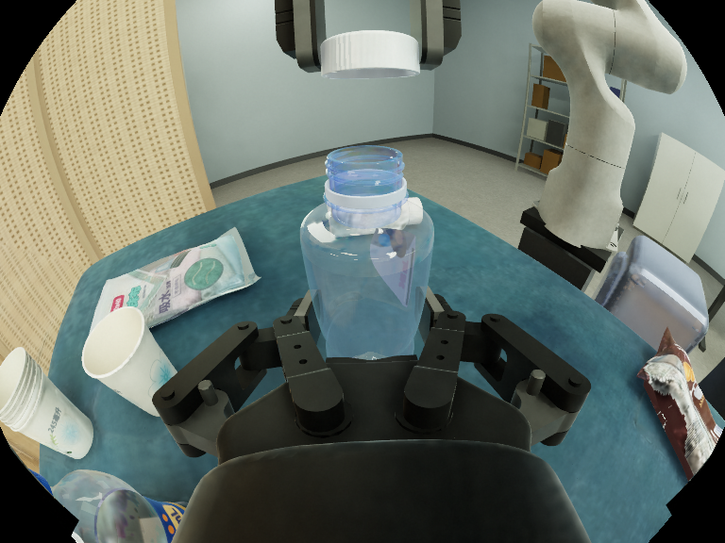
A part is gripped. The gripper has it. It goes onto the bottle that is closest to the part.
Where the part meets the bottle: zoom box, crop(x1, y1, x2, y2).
crop(310, 10, 500, 200)
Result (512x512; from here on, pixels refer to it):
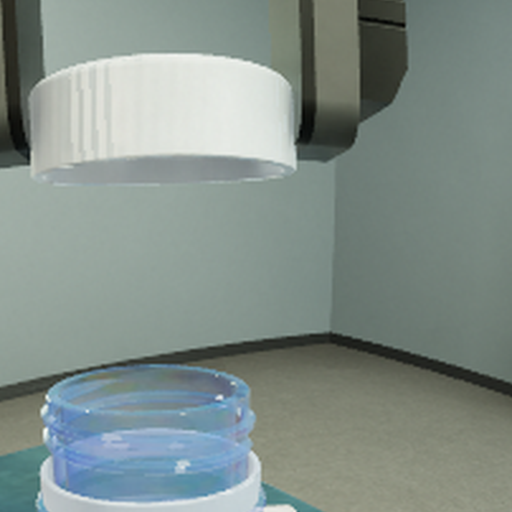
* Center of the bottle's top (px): (147, 386)
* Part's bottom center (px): (163, 172)
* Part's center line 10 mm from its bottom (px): (160, 97)
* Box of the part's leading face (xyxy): [32, 155, 295, 185]
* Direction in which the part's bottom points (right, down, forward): [0.04, 0.82, 0.57]
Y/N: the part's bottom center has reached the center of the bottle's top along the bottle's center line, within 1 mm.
No
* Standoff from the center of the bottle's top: 29.2 mm
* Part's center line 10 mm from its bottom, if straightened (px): (161, 96)
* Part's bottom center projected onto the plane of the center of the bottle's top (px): (169, 391)
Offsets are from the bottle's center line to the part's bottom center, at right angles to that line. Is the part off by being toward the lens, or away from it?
Toward the lens, 3.1 mm.
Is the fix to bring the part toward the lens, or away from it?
Away from the lens, 3.1 mm.
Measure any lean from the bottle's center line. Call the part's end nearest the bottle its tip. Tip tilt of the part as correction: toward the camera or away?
As correction, the tip should be tilted 4° away from the camera.
